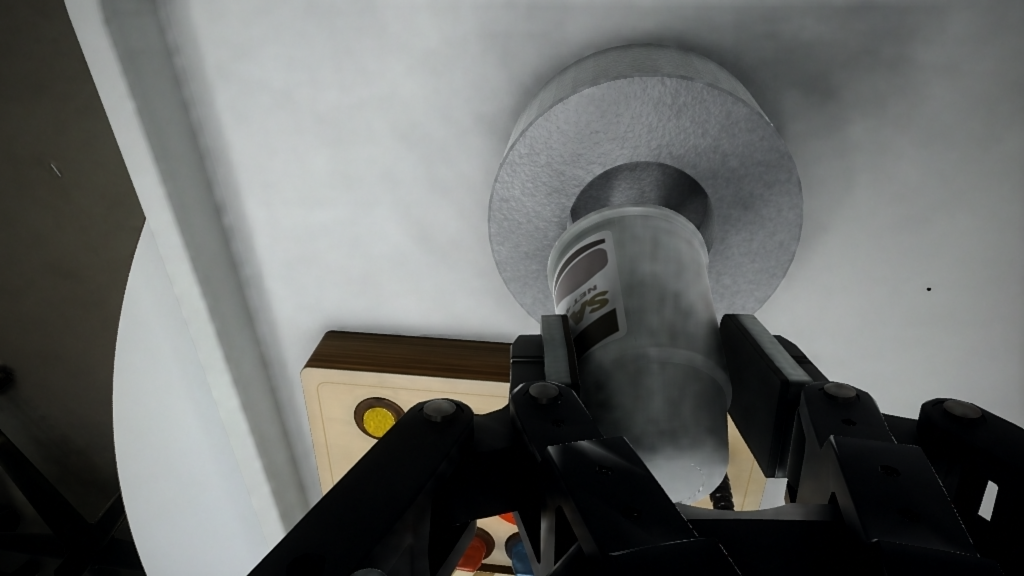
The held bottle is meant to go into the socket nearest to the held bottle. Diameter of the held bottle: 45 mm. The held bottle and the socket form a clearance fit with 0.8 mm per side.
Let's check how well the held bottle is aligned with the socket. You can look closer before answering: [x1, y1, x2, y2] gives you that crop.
[370, 0, 920, 550]
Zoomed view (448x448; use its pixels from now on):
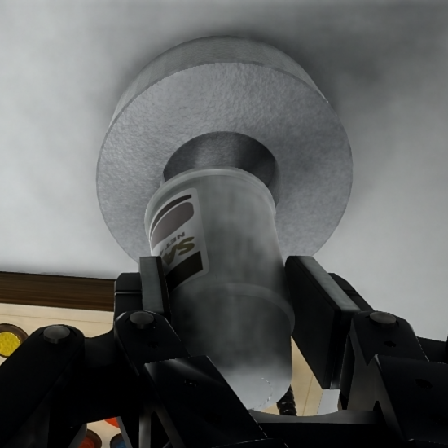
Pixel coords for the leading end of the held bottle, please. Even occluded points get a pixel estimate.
[208, 218]
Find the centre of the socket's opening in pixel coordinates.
[220, 188]
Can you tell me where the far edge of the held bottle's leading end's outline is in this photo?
[212, 263]
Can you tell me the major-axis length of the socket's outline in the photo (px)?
122 px
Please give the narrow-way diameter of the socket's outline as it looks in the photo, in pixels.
108 px
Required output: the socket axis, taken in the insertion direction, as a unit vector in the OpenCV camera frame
[0.12, -0.50, 0.86]
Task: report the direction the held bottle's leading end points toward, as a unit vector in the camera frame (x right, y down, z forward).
[0.01, -0.66, 0.75]
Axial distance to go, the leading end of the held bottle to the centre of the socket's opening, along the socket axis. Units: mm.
27 mm
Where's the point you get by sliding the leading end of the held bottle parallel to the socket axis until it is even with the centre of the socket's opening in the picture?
[207, 185]
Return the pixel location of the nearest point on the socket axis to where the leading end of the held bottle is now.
[223, 221]
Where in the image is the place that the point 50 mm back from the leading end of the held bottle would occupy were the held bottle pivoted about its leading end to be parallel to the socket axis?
[213, 304]
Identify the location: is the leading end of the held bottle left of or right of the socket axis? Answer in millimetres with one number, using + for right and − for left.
-5
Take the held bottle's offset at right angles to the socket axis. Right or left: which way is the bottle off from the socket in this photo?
It's off to the left.
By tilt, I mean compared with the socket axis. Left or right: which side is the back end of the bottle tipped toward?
Right
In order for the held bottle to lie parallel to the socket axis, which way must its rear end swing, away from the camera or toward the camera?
Toward
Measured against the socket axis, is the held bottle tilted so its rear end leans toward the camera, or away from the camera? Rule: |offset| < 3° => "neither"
Away
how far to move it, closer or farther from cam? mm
farther, 2 mm
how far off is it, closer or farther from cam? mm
closer, 2 mm
